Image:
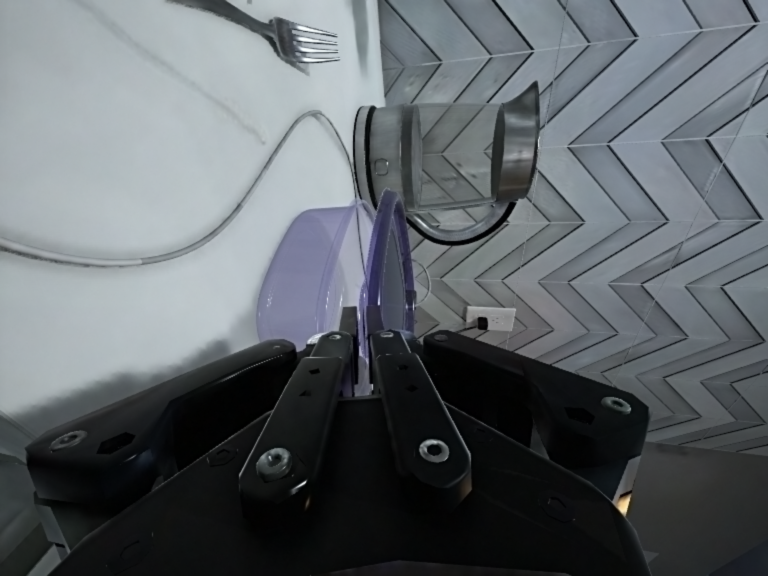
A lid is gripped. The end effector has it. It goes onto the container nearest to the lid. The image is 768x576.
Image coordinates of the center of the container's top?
(366, 304)

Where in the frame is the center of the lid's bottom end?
(392, 305)

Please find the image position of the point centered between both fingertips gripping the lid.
(359, 324)

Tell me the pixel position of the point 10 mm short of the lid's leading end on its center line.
(403, 305)

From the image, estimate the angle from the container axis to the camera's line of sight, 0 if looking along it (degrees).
74

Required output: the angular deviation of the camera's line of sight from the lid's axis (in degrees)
80

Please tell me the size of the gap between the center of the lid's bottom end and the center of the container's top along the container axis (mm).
28

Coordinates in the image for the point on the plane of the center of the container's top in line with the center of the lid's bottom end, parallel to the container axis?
(361, 303)

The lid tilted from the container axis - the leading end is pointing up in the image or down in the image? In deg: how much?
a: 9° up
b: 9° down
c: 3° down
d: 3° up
c

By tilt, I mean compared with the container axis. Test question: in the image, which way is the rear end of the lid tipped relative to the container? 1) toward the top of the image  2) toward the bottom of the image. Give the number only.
1

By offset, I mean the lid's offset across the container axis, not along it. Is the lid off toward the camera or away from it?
toward

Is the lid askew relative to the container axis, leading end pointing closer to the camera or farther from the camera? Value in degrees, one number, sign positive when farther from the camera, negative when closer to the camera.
-1

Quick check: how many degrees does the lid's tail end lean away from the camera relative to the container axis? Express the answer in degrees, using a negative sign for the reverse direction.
1
